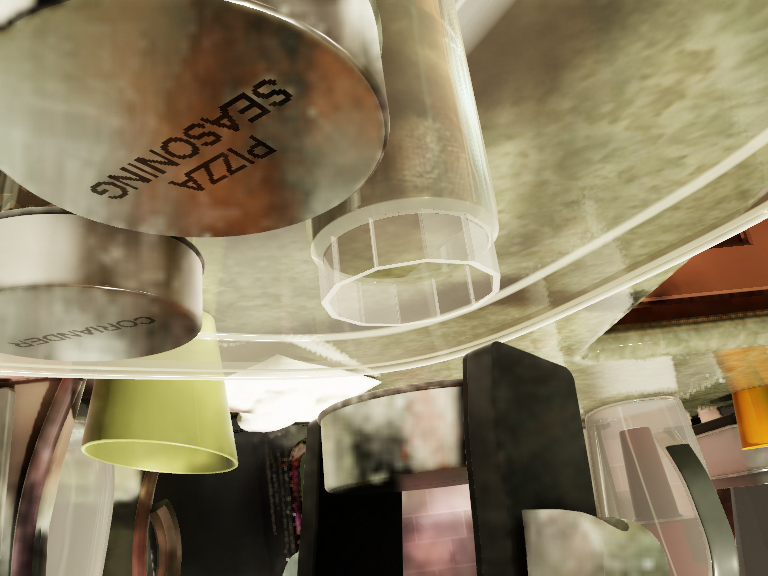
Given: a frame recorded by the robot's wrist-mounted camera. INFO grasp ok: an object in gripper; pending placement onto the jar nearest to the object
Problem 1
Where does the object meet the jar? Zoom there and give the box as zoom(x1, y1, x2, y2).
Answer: zoom(250, 160, 600, 510)
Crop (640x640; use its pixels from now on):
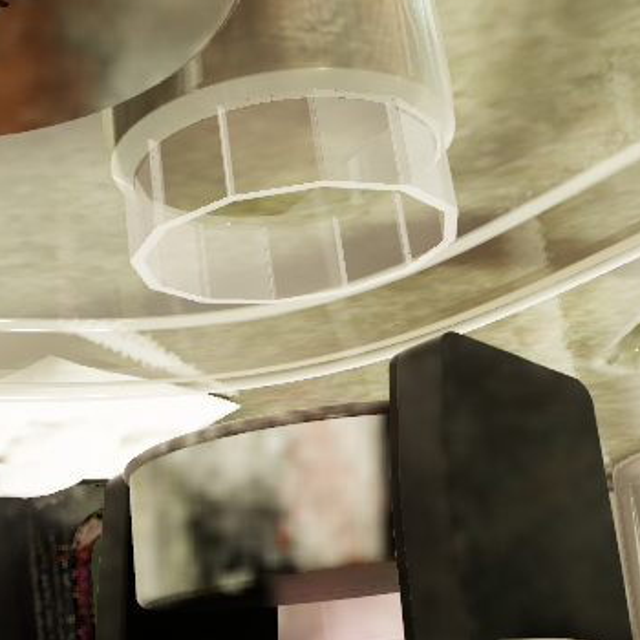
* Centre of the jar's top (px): [296, 250]
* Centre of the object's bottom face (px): [329, 450]
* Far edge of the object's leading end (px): [333, 484]
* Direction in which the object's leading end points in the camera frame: [-0.10, -0.92, 0.38]
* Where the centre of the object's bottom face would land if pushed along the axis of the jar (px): [301, 256]
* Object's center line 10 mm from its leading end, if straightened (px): [343, 545]

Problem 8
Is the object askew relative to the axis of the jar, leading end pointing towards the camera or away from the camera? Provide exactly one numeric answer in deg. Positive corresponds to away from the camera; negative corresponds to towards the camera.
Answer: 1

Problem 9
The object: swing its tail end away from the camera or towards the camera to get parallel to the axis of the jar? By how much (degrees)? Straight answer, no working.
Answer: 1 degree away

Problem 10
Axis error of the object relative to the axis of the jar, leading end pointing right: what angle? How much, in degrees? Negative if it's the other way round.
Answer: 1

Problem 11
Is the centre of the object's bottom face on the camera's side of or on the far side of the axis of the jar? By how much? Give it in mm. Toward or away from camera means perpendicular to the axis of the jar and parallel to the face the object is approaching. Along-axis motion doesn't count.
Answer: 2.1 mm to the far side

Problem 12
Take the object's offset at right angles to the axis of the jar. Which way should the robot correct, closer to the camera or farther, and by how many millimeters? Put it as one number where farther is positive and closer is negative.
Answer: -2.1 mm

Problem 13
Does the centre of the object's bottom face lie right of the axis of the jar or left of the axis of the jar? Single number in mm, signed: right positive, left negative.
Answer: 0.5
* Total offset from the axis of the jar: 2.1 mm
